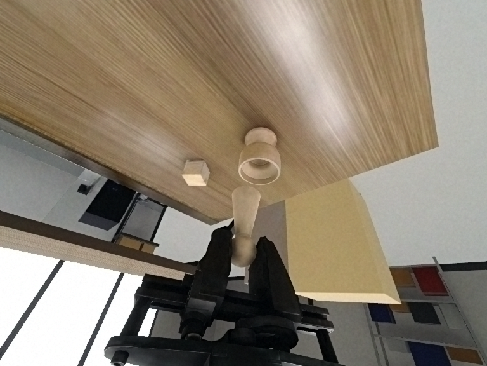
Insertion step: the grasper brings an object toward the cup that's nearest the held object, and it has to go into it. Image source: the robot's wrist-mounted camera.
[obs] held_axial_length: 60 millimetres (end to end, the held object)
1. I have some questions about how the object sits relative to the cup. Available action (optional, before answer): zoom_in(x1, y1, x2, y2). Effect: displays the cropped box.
zoom_in(160, 80, 420, 340)
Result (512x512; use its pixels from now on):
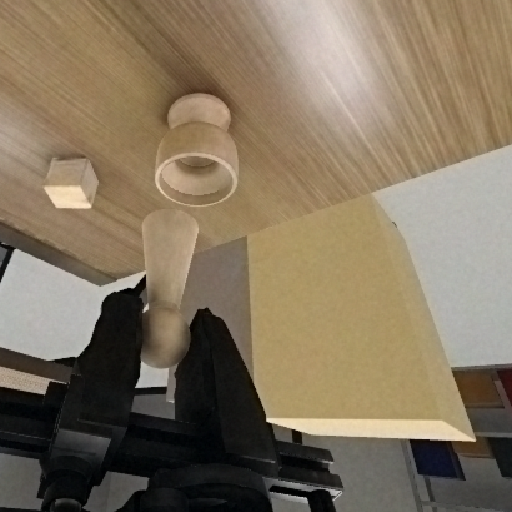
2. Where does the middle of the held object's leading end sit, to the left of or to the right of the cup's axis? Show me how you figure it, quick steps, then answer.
Leading end at (170, 227), cup at (195, 182)
Gap along the axis ≈ 47.2 mm
Pushed straight in, it lands at (178, 151)
Its miss has a component of 19.7 px left
Scale that way ≈ 1.82 px/mm
Offset = 19.7 / 1.82 = 10.8 mm
Final answer: left
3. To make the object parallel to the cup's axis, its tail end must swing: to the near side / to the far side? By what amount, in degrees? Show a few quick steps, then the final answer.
If it were straight, the object would be seen about 57° from end-on
It's seen about 49° from end-on
Its tail end leans 57 - 49 = 8° to the near side, so its leading end points to the far side
Final answer: 8° to the far side
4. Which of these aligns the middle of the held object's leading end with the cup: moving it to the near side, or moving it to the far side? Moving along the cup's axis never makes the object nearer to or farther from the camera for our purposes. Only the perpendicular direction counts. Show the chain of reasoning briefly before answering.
Leading end at (170, 227), cup at (195, 182)
Gap along the axis ≈ 47.2 mm
Pushed straight in, it lands at (178, 151)
Its miss has a component of 29.3 px to the near side
Scale that way ≈ 1.24 px/mm
Offset = 29.3 / 1.24 = 23.6 mm
Final answer: far side
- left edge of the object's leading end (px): (142, 225)
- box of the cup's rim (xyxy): [159, 156, 232, 204]
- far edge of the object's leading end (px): (169, 245)
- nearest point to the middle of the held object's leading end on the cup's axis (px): (191, 255)
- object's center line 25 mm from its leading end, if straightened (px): (164, 279)
